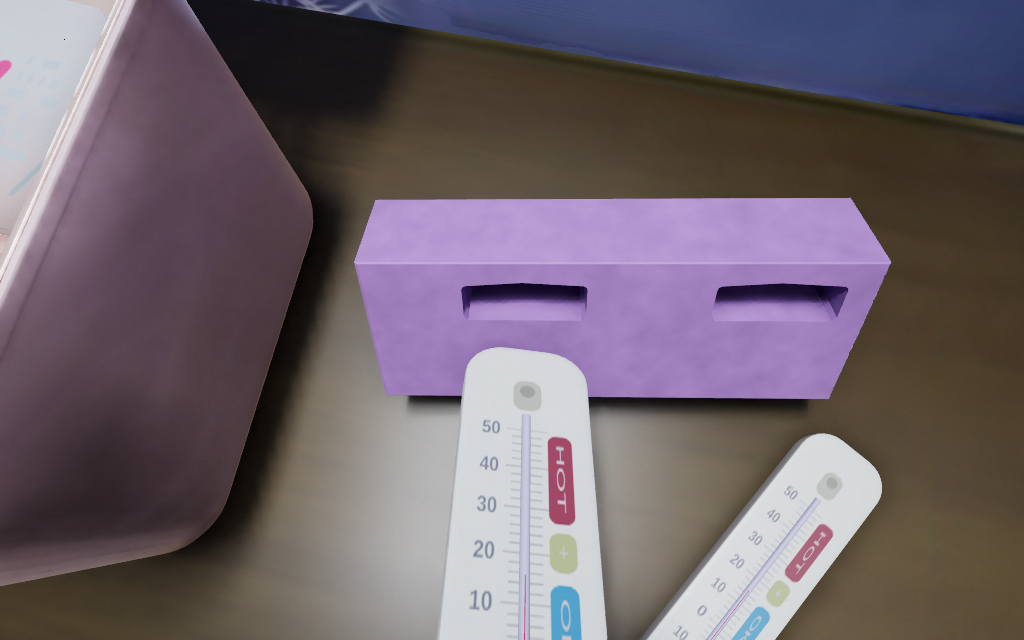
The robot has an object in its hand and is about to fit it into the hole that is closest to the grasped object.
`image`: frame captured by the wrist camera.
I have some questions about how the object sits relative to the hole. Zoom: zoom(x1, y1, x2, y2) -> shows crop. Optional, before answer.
zoom(290, 130, 800, 640)
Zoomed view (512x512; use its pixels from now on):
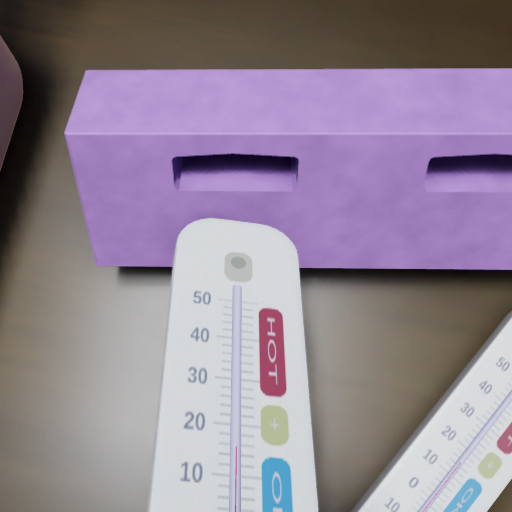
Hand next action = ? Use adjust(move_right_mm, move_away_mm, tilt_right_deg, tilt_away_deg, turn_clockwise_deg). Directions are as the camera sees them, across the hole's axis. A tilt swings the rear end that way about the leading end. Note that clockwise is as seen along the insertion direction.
adjust(-0.6, -0.4, -1, 0, -10)
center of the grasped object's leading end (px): (235, 230)
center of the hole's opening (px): (235, 172)
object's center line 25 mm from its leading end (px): (235, 307)
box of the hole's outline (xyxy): [172, 153, 298, 191]
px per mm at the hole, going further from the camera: 2.6
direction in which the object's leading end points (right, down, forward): [0.02, -0.68, 0.73]
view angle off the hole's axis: 41.2°
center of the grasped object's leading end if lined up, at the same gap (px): (233, 229)
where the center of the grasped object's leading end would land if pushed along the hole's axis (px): (237, 173)
